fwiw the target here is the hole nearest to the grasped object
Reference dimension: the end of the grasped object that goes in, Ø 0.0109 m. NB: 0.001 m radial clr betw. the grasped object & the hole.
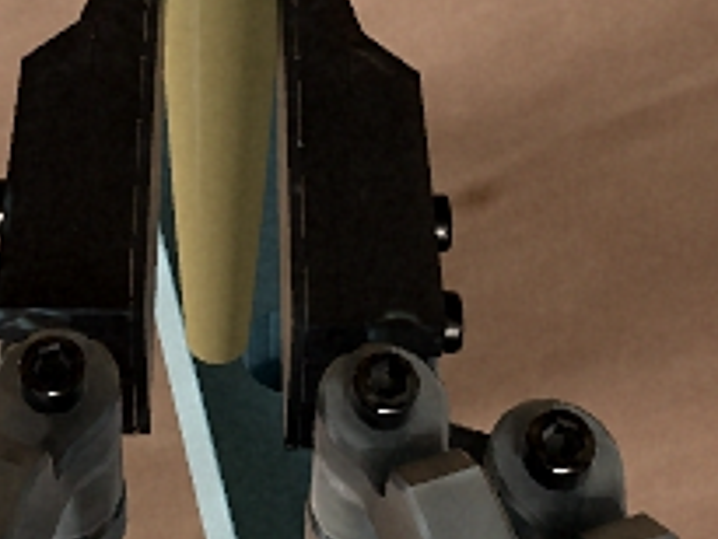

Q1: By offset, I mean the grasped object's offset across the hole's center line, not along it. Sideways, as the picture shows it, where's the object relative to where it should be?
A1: Too far left
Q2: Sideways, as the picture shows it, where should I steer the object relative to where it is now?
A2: Further right
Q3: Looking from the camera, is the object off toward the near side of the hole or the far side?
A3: Near side
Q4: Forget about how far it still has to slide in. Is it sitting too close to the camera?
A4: Yes
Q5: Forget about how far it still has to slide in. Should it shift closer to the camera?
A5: No
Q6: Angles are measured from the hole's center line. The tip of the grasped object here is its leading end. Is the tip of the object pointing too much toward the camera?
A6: Yes
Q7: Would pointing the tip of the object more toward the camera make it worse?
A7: Yes
